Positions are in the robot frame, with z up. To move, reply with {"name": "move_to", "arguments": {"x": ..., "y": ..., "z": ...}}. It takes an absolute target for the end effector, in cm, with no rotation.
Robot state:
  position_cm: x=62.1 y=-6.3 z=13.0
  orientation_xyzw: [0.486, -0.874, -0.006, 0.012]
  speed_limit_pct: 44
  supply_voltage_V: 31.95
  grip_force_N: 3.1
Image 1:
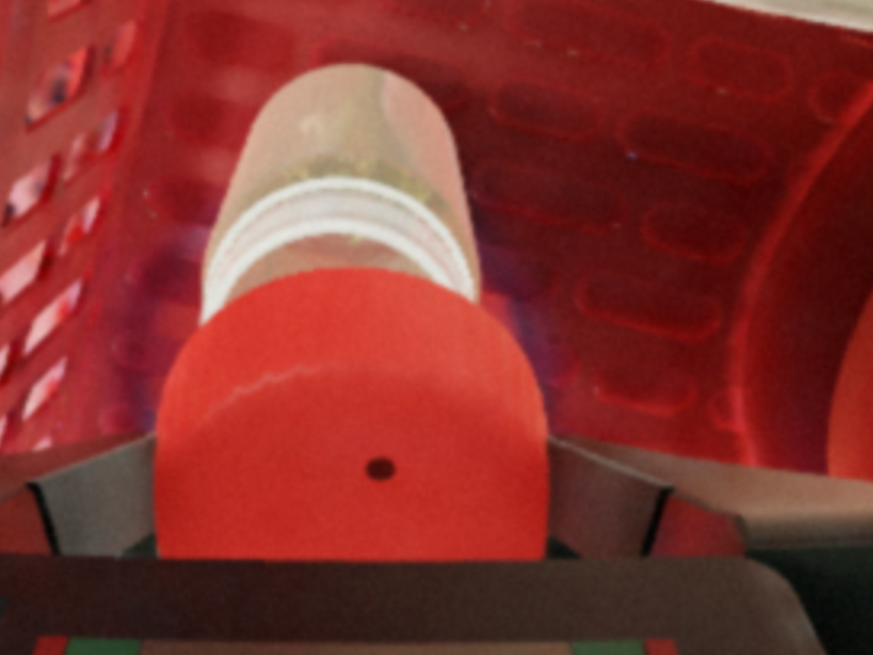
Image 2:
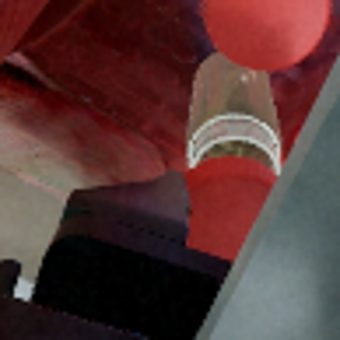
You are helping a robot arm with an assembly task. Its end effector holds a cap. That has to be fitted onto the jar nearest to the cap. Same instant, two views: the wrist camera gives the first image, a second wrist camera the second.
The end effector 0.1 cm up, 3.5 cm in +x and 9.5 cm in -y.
{"name": "move_to", "arguments": {"x": 65.6, "y": -15.8, "z": 13.1}}
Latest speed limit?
44%
